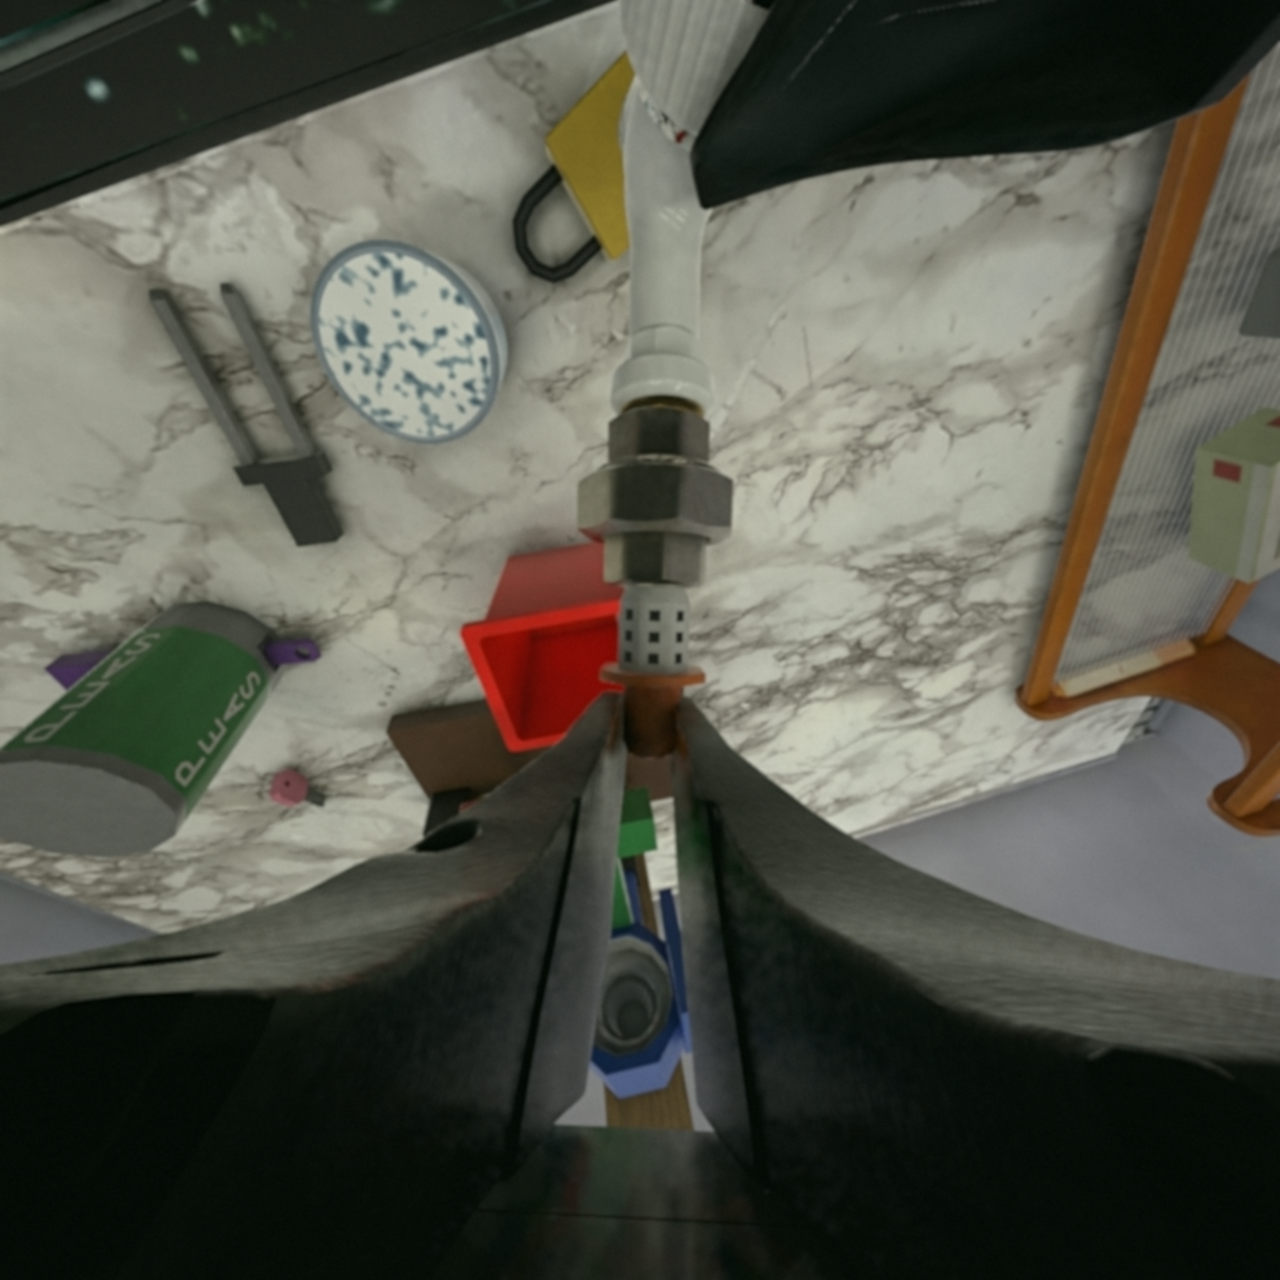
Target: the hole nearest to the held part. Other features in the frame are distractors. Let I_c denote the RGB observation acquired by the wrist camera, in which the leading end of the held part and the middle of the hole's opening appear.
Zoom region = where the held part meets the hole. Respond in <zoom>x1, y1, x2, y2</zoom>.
<zoom>490, 560, 740, 810</zoom>
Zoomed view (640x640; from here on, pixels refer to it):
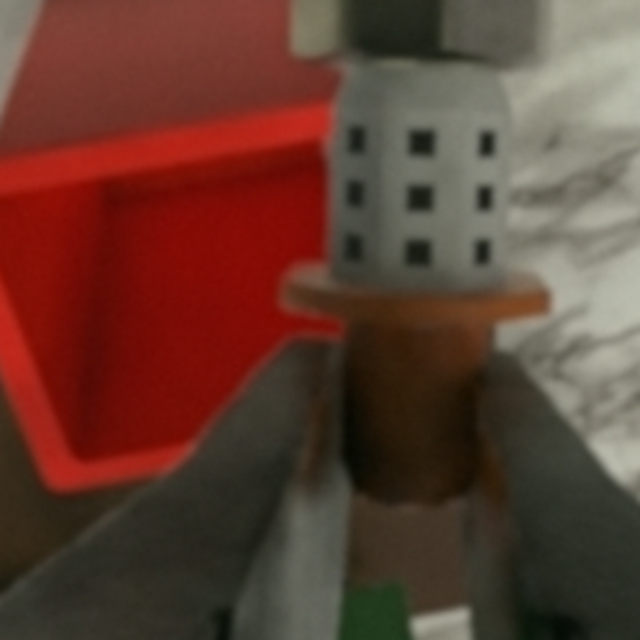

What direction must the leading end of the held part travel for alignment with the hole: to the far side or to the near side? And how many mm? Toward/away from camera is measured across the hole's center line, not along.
Can't tell exactly from this view: somewhere between 2.0 mm to the near side and 21.0 mm to the far side. A closer look or another angle would help.

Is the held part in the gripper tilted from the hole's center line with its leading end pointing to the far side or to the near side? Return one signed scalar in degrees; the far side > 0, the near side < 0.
-1
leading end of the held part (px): [423, 67]
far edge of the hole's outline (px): [422, 71]
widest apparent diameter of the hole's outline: 180 px
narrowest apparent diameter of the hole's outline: 9 px
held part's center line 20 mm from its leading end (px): [416, 272]
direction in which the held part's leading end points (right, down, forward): [0.03, -1.00, -0.09]

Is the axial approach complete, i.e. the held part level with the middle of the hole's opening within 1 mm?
yes
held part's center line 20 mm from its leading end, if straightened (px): [418, 273]
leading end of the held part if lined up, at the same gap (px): [422, 73]
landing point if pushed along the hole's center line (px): [423, 61]
